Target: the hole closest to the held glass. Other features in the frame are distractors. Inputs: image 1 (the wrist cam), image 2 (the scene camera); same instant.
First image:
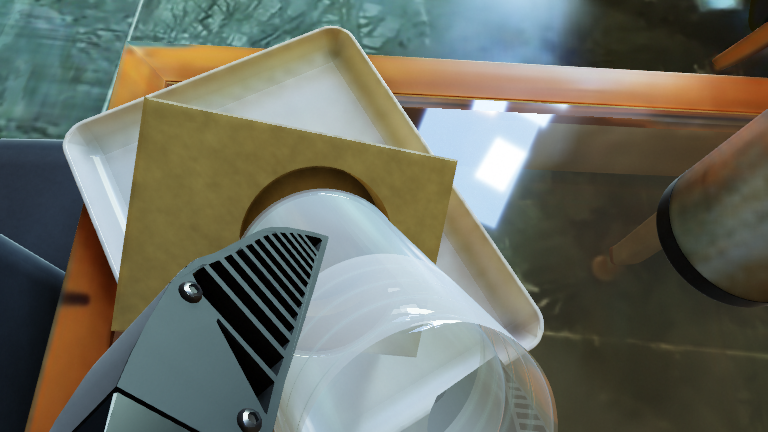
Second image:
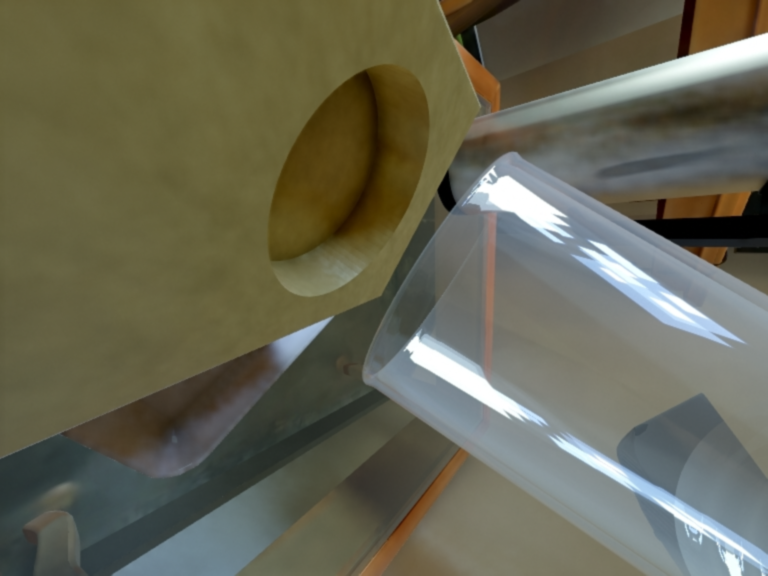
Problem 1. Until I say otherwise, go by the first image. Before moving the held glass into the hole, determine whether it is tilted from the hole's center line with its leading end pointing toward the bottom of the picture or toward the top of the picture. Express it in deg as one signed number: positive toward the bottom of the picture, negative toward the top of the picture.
0
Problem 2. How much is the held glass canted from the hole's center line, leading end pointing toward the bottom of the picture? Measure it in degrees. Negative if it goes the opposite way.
0
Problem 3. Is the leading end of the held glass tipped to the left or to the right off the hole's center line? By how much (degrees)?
1° left
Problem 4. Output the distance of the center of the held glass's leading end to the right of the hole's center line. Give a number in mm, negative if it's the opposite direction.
-3.2
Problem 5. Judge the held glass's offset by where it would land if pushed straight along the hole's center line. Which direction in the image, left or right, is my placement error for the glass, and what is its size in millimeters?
Left, 3.2 mm
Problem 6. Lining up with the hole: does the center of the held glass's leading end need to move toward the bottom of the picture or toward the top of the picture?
up
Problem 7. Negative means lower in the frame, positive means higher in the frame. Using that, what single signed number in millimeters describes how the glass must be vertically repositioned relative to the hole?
+5.8 mm
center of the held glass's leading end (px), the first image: (321, 274)
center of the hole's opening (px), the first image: (318, 242)
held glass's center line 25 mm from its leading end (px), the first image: (332, 292)
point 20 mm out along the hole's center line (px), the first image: (324, 252)
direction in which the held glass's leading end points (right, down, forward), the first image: [-0.27, -0.15, 0.95]
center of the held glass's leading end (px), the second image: (439, 277)
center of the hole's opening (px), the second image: (363, 202)
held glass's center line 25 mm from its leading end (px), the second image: (523, 330)
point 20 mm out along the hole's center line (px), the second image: (417, 235)
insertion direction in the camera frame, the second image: [-0.78, -0.55, 0.29]
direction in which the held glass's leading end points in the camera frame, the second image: [-0.79, -0.54, 0.28]
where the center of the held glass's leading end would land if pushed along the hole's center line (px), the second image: (352, 221)
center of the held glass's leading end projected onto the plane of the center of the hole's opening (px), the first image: (311, 255)
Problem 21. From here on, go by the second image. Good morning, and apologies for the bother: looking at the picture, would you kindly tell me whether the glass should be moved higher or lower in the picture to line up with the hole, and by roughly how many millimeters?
Higher, by 6.6 mm
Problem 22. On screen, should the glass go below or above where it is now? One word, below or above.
above
